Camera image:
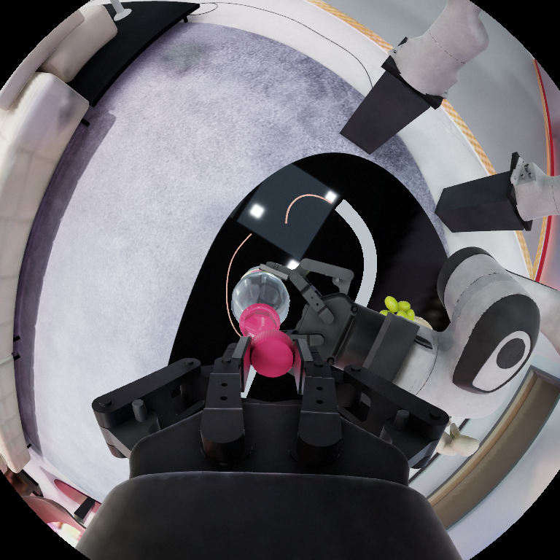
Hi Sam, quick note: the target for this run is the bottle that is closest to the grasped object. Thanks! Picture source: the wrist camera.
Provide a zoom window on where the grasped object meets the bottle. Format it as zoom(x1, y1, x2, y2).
zoom(220, 300, 320, 400)
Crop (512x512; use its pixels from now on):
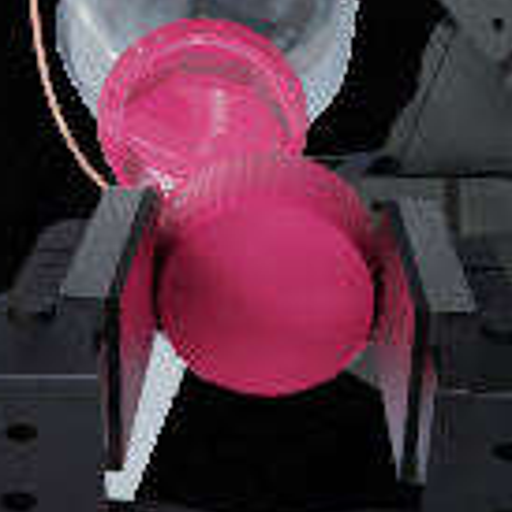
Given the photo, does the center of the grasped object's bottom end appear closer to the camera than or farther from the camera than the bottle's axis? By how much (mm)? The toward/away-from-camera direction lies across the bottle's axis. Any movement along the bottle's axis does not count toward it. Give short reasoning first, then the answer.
Leading end at [268, 254], bottle at [202, 158]
Gap along the axis ≈ 3.9 mm
Pushed straight on, it lands at [267, 243]
Its miss has a component of 88.9 px farther from the camera
Scale that way ≈ 6.58 px/mm
Offset = 88.9 / 6.58 = 13.5 mm
Answer: farther, 13.5 mm
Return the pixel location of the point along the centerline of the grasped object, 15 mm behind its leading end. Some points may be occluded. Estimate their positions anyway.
[266, 300]
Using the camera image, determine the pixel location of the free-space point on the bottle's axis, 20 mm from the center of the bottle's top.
[201, 212]
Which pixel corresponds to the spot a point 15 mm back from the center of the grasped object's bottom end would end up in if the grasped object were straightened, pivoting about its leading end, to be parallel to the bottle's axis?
[274, 302]
